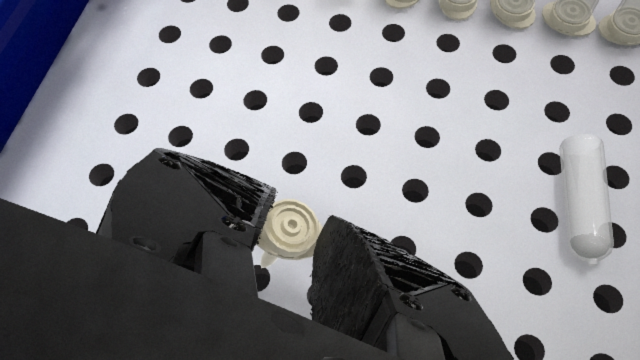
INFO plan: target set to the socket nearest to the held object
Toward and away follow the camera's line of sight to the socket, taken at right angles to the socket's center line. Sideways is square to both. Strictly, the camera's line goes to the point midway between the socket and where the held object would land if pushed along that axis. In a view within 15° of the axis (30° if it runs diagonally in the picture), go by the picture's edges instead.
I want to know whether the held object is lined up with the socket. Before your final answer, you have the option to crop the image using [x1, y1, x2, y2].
[200, 220, 310, 330]
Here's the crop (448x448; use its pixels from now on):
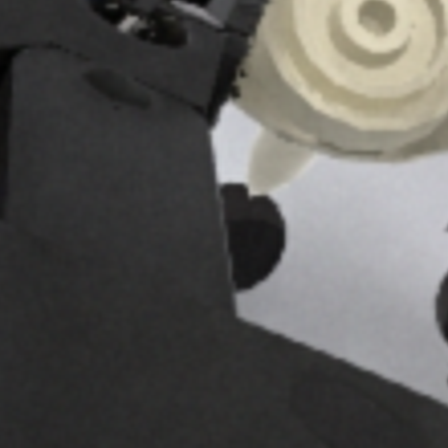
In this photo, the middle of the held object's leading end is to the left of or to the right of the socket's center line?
right
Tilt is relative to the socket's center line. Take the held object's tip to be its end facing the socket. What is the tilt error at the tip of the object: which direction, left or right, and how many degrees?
Left, 20°
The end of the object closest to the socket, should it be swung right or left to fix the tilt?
It should be swung right.
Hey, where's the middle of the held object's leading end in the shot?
(249, 196)
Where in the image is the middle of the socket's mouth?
(229, 237)
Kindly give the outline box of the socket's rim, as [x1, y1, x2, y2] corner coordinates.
[172, 182, 286, 294]
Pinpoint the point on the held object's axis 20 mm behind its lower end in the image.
(310, 110)
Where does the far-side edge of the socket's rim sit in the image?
(206, 188)
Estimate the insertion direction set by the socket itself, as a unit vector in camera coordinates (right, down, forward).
[0.04, 0.43, 0.90]
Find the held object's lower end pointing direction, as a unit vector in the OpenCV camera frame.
[-0.32, 0.46, 0.83]
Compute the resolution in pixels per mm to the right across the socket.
11.3
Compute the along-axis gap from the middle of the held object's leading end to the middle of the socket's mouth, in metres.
0.012
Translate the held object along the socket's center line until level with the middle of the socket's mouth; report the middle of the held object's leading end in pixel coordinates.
(266, 234)
